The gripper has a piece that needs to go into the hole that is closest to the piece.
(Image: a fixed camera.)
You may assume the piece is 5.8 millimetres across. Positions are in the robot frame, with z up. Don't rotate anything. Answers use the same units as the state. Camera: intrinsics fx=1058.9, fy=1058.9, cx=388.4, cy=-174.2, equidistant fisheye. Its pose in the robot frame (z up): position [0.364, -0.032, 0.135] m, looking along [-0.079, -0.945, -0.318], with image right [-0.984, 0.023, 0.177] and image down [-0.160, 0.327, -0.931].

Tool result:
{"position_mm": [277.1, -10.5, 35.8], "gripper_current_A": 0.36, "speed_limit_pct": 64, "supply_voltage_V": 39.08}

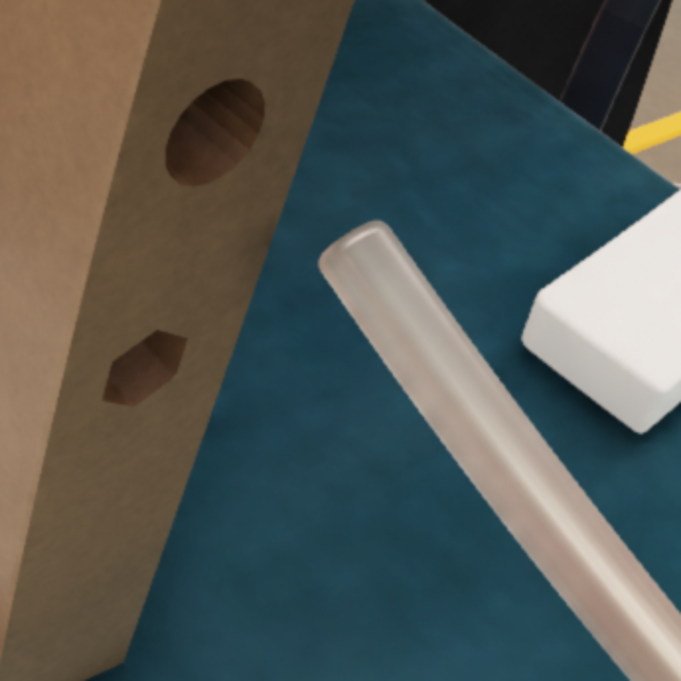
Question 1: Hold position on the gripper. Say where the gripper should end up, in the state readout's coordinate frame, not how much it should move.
[277.1, -10.5, 35.8]
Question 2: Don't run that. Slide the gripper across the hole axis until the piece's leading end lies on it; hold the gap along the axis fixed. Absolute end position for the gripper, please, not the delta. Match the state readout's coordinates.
[278.3, -9.3, 37.5]
